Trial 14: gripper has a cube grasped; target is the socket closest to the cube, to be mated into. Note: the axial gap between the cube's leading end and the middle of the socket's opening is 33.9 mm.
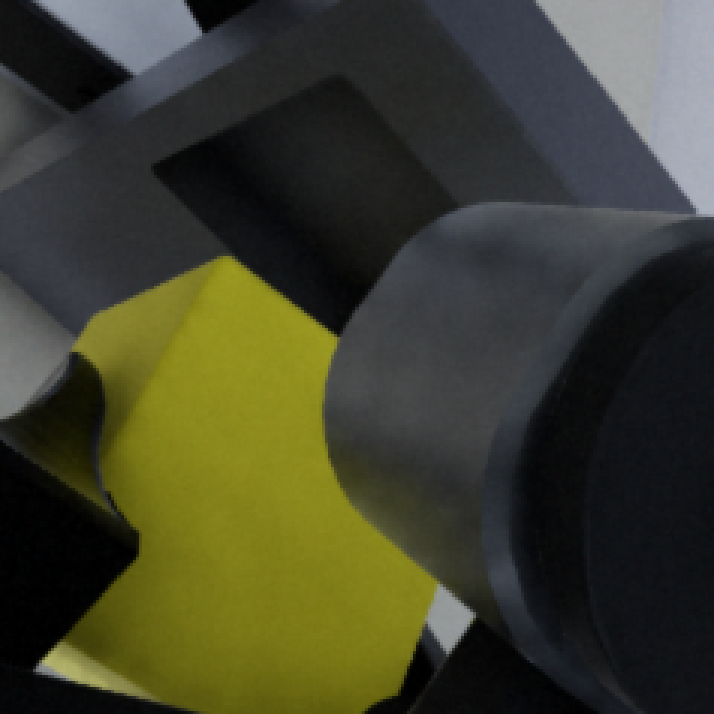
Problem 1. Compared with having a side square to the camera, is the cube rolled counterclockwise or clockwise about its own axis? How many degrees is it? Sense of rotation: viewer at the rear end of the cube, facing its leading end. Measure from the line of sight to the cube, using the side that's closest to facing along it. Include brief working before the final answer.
Across its leading end, its midline runs from [153, 283] to [391, 458]
Square to the camera, that would run from [138, 301] to [418, 449]
So it's rolled about 23° clockwise
Answer: clockwise, 23°
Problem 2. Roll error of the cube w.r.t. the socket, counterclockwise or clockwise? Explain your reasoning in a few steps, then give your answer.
Across its leading end, its midline runs from [153, 283] to [391, 458]
Matched to the socket, that would run from [163, 280] to [378, 459]
So it's rolled about 8° counterclockwise
Answer: counterclockwise
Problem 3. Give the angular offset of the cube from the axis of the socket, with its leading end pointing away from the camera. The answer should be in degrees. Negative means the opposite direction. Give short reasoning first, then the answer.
If it were straight, the cube would be seen about 61° from end-on
It's seen about 69° from end-on
Its rear end leans 69 - 61 = 8° away from the camera, so its leading end points toward the camera
Answer: -8
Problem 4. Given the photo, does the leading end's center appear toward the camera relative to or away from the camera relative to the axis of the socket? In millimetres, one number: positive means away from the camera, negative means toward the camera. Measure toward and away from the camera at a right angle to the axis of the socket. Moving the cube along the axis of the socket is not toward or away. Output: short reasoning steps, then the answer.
Leading end at [276, 374], socket at [332, 228]
Gap along the axis ≈ 33.9 mm
Pushed straight in, it lands at [341, 247]
Its miss has a component of 13.0 px away from the camera
Scale that way ≈ 2.85 px/mm
Offset = 13.0 / 2.85 = 4.6 mm
Answer: 4.6
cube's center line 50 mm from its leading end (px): [148, 627]
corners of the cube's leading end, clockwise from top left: [95, 311], [227, 248], [492, 449], [312, 465]
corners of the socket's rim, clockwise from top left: [146, 167], [341, 70], [538, 295], [325, 345]
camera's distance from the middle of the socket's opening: 22.2 cm
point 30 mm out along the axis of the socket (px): [274, 339]
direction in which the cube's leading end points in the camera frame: [0.43, -0.75, 0.51]
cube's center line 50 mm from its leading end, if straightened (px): [152, 619]
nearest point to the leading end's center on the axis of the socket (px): [265, 355]
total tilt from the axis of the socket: 8°
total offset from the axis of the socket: 5.8 mm
